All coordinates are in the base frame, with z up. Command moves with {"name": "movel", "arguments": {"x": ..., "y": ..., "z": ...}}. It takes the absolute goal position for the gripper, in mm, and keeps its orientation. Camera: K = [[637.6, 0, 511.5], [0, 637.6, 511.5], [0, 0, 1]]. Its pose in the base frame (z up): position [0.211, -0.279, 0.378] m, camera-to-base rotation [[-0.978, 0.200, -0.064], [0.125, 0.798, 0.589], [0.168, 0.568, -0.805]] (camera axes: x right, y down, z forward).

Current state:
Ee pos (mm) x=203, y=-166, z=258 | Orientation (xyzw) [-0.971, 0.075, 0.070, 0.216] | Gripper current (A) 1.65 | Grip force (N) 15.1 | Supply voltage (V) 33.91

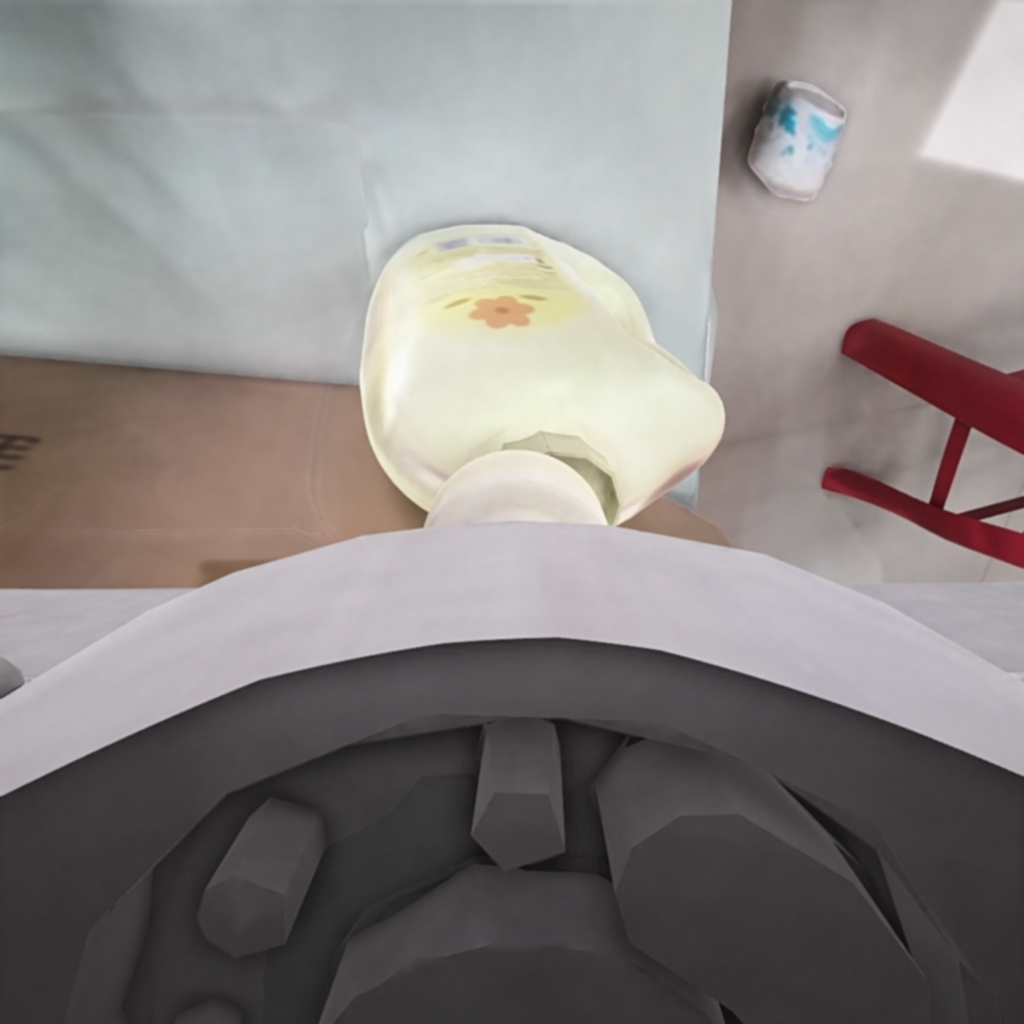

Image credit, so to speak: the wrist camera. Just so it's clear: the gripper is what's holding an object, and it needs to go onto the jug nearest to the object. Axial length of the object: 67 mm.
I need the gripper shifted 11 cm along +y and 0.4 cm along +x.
{"name": "movel", "arguments": {"x": 207, "y": -56, "z": 258}}
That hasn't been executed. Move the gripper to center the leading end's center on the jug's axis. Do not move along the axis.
{"name": "movel", "arguments": {"x": 188, "y": -161, "z": 258}}
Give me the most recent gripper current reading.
1.65 A
